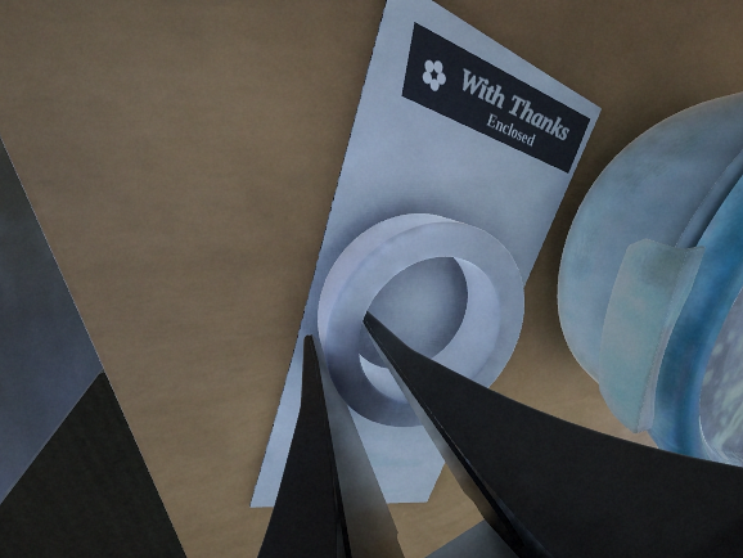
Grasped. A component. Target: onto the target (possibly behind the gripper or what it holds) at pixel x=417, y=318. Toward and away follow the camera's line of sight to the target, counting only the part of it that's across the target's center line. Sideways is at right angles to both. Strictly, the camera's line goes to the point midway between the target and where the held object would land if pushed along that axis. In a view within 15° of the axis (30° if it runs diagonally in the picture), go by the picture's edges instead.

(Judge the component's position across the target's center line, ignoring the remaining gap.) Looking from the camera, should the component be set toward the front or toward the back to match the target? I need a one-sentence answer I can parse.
It should be set toward the back.
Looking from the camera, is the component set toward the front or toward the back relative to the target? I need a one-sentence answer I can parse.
It is set toward the front.
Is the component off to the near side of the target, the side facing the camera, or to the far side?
near
